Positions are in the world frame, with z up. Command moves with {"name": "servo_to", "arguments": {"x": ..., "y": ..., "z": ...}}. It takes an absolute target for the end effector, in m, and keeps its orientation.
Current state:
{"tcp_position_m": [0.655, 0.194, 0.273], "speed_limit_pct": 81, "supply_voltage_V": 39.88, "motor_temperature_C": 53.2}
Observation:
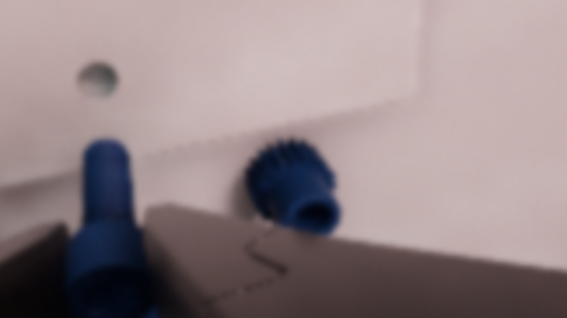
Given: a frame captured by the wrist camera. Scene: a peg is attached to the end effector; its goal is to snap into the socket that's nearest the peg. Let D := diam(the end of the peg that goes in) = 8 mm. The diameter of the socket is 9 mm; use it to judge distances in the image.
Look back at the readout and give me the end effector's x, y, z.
[0.655, 0.194, 0.273]
